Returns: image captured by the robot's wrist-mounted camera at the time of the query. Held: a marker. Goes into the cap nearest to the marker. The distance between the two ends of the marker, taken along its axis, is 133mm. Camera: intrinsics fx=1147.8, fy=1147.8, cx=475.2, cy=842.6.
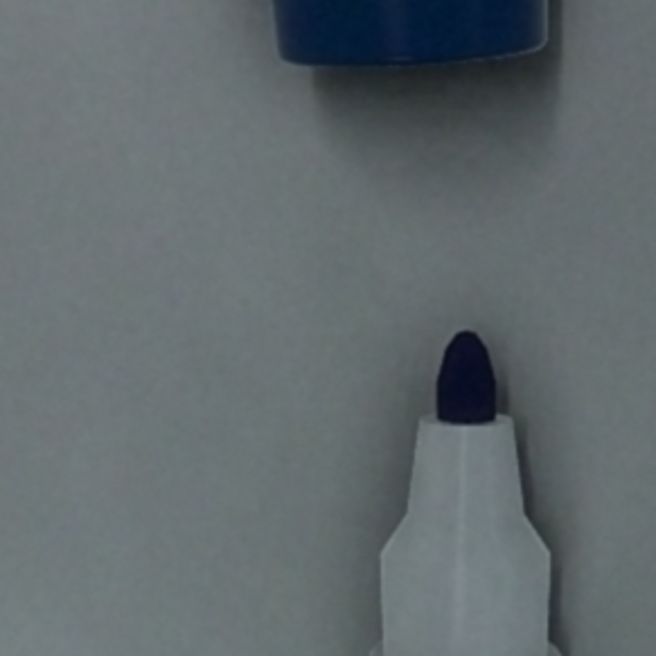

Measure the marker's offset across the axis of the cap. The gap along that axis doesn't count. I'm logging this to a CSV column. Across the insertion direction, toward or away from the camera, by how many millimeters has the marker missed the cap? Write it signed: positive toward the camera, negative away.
-2.7

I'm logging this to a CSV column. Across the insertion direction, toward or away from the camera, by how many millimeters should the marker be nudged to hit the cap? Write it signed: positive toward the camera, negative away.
2.7

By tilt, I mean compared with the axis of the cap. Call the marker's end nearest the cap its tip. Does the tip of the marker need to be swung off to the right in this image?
No.

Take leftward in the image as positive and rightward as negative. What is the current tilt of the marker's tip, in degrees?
-3°

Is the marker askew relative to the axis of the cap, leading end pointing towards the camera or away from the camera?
away

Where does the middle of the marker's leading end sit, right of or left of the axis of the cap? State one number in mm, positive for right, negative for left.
+2.5

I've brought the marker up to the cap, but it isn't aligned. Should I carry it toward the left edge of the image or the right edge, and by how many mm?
The left edge, 2.5 mm

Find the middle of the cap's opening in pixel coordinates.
(412, 53)

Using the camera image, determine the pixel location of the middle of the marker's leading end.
(466, 329)

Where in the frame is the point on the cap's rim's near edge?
(411, 64)

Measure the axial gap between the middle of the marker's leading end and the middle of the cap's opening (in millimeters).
16.6

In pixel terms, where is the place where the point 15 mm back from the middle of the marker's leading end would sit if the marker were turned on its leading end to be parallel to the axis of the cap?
(475, 529)

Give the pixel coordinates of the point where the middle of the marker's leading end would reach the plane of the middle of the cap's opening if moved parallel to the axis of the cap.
(453, 46)
